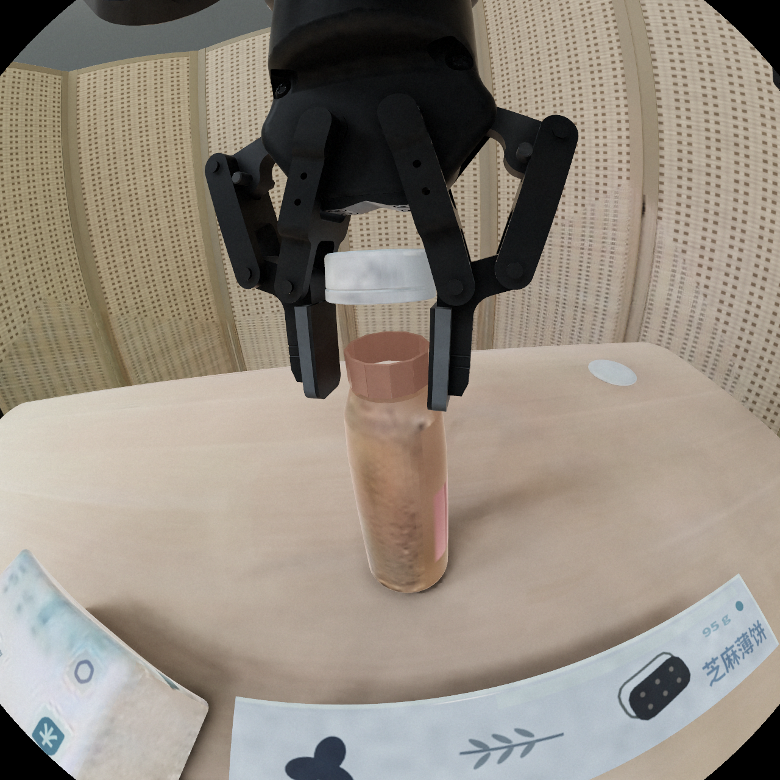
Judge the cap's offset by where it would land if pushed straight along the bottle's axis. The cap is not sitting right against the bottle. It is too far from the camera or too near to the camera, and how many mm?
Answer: Too near to the camera, by 3 mm.

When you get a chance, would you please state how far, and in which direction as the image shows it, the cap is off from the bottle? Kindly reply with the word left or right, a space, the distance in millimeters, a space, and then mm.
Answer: left 1 mm

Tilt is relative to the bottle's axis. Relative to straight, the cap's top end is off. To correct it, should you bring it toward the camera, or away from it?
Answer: toward

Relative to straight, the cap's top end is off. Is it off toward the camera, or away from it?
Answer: away

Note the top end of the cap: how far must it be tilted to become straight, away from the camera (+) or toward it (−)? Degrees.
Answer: -8°

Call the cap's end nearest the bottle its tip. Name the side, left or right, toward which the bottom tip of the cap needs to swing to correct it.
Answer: right

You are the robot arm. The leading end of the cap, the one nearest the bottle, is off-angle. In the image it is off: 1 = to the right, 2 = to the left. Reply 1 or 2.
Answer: 2

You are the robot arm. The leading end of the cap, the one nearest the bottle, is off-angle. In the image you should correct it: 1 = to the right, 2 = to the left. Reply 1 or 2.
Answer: 1
